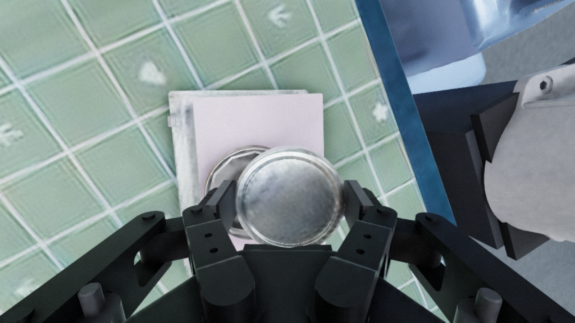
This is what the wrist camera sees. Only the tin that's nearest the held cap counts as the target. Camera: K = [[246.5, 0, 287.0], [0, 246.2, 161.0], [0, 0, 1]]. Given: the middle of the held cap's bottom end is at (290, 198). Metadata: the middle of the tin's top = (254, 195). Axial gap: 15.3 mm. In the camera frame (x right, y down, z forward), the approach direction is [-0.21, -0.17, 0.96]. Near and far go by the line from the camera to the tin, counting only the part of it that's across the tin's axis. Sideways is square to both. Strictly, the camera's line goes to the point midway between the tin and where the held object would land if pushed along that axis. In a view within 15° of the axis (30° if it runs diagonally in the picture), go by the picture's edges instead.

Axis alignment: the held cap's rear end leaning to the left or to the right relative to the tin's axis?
Left
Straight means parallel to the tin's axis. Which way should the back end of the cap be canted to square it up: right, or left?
It should be canted right.
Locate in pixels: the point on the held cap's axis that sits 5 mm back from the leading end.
(289, 201)
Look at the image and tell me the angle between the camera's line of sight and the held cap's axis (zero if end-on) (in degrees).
22°
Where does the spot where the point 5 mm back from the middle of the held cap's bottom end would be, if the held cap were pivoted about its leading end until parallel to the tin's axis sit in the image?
(291, 200)
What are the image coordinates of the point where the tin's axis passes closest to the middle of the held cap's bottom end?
(256, 203)
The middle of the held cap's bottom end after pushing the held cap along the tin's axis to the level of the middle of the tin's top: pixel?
(285, 191)
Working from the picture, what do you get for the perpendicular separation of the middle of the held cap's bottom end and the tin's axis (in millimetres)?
20.9 mm
